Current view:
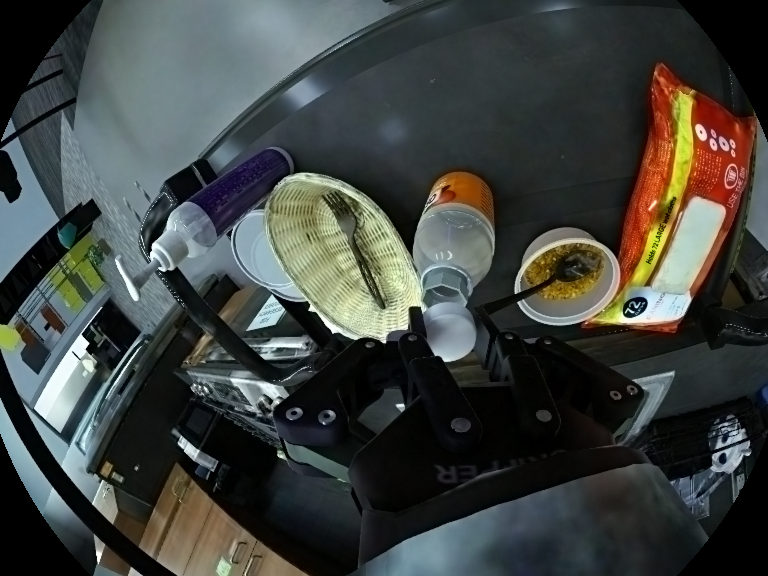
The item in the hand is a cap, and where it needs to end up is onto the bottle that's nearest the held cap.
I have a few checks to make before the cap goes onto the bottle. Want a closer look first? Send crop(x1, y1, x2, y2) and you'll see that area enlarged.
crop(400, 250, 500, 350)
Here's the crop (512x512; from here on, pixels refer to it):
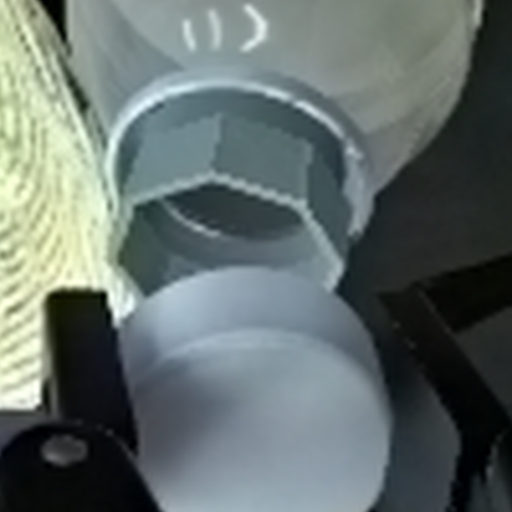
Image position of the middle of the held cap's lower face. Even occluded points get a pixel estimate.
[236, 390]
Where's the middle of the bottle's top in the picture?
[223, 264]
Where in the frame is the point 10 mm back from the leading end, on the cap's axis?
[244, 443]
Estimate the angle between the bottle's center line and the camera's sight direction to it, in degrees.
46 degrees
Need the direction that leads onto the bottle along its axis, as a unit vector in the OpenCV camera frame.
[0.28, -0.68, 0.68]
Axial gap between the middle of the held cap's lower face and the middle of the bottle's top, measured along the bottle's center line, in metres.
0.010 m
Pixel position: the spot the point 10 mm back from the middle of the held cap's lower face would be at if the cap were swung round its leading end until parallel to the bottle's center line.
[224, 458]
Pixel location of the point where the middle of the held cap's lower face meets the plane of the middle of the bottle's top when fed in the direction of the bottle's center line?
[247, 326]
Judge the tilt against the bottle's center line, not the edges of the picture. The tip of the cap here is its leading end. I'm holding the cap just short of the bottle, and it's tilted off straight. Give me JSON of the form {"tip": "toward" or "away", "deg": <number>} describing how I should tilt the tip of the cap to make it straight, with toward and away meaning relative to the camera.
{"tip": "toward", "deg": 17}
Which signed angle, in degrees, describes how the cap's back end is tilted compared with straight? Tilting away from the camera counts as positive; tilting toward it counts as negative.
-17°
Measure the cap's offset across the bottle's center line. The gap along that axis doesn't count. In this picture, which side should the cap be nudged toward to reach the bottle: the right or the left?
It should be nudged toward the left.
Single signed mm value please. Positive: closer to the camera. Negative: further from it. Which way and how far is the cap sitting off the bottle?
-10
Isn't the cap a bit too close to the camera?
No
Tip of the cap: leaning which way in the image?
Left
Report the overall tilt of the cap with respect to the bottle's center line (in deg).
20 degrees
